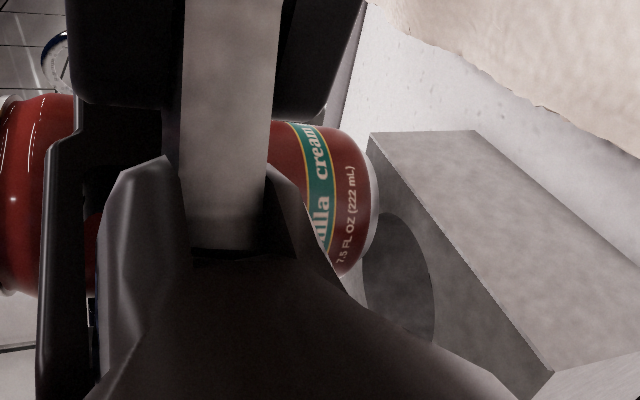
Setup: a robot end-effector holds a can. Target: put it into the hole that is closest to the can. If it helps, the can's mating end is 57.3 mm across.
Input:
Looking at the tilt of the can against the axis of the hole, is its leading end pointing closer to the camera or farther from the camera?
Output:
Farther

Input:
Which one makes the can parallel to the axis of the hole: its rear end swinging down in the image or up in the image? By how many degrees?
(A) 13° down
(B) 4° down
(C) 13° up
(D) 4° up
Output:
B
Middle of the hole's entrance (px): (391, 287)
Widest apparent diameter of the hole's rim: 157 px
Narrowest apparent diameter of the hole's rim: 67 px
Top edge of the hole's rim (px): (382, 212)
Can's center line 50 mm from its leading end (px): (215, 201)
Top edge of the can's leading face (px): (342, 146)
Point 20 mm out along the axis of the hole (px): (344, 294)
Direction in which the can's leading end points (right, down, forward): [0.90, 0.03, 0.44]
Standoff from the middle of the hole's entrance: 15.8 mm
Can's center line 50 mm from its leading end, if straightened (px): (213, 215)
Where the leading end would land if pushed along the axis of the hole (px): (382, 202)
